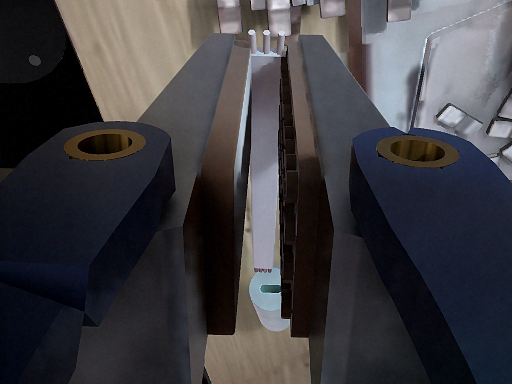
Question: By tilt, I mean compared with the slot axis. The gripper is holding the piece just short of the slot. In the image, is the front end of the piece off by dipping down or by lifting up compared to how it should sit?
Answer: down

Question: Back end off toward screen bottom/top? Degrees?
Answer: Toward screen top, 6.2°

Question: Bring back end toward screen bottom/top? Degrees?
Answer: Toward screen bottom, 6.2°

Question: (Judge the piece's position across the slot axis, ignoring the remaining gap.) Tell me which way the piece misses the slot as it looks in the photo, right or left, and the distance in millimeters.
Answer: Left, 1.8 millimeters

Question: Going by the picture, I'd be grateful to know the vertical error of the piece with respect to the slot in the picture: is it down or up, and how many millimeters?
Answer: Up, 2.3 mm

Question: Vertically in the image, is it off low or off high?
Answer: High

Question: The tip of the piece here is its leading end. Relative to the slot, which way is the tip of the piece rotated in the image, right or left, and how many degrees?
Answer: Left, 3.8 degrees

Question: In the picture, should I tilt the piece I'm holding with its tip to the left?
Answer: No

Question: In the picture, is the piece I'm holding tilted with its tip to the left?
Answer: Yes
